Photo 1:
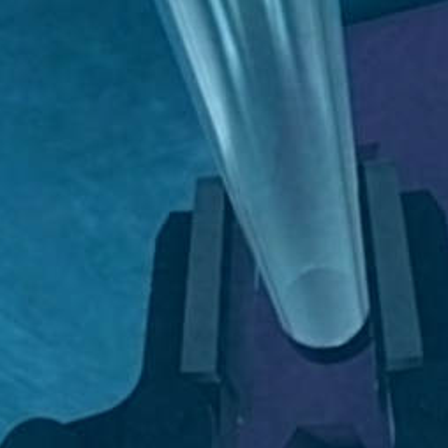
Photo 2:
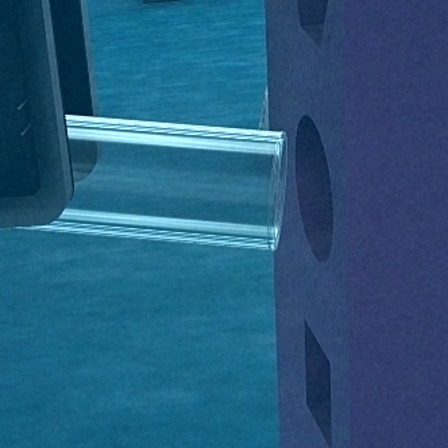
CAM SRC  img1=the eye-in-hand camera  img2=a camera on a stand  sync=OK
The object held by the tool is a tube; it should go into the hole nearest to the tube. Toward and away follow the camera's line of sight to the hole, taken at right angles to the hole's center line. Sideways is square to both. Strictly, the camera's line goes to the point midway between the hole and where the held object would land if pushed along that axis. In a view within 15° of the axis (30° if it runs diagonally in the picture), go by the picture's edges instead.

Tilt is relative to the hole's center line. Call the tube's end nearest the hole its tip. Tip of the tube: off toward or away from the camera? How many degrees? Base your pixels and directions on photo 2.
Toward, 16°

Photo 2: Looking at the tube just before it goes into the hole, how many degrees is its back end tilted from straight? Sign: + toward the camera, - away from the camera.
-16°
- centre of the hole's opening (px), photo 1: [334, 313]
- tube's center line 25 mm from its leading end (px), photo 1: [312, 263]
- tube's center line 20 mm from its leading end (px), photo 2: [163, 182]
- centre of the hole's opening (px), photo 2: [313, 189]
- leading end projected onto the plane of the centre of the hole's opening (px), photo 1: [332, 314]
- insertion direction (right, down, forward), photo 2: [0.98, -0.13, 0.16]
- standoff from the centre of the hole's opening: 5.6 mm
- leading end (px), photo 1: [323, 305]
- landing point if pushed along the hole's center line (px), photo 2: [313, 187]
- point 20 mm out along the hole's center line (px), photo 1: [297, 276]
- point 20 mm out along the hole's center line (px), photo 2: [197, 203]
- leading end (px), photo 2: [281, 191]

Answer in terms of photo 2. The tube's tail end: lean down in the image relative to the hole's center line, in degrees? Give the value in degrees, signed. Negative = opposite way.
-12

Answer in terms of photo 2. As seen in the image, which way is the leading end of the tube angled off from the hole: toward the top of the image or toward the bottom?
bottom

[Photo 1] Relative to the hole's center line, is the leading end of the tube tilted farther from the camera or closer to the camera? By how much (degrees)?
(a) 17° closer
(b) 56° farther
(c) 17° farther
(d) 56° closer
c

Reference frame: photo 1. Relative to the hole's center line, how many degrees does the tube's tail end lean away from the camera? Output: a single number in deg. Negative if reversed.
-17
